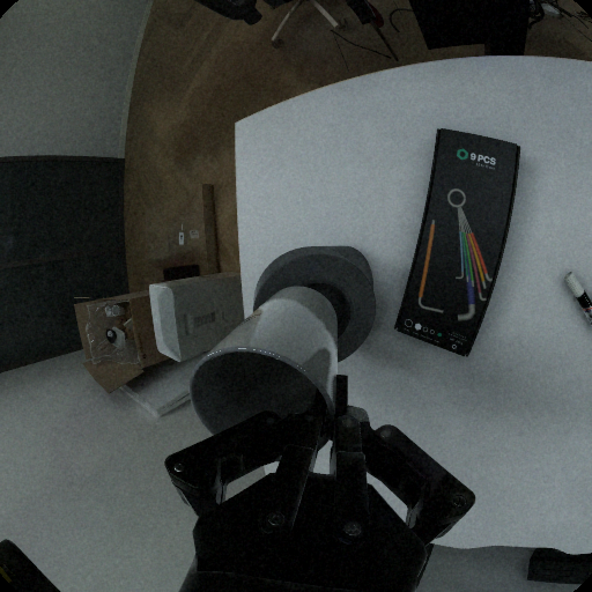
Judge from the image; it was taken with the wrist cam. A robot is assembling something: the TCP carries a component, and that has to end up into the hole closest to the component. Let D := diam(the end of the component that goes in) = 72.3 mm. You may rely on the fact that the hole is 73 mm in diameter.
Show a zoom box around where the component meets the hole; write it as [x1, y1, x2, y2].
[160, 220, 390, 450]
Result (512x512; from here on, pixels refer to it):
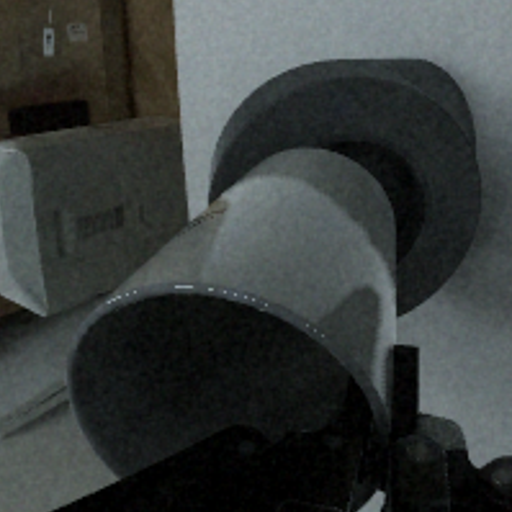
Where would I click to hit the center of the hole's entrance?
(349, 216)
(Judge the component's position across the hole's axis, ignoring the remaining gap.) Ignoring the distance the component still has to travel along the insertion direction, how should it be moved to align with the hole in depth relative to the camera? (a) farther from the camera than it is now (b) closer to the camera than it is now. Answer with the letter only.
a
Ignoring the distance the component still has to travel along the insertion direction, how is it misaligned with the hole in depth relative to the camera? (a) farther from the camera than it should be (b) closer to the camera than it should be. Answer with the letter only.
b
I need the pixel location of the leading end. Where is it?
(311, 227)
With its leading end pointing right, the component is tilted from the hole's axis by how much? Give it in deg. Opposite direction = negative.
16
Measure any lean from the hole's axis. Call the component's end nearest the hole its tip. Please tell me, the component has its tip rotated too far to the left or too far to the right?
Too far to the right.
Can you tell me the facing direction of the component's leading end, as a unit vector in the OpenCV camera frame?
[0.19, -0.32, 0.93]
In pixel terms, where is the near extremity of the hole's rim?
(324, 146)
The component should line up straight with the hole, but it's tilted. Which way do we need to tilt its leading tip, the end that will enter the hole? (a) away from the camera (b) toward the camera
b
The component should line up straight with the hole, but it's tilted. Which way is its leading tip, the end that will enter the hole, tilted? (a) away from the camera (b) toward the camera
a
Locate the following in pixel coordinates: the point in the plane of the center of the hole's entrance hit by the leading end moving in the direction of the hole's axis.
(304, 204)
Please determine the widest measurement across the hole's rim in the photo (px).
157 px
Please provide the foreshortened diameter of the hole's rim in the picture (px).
139 px
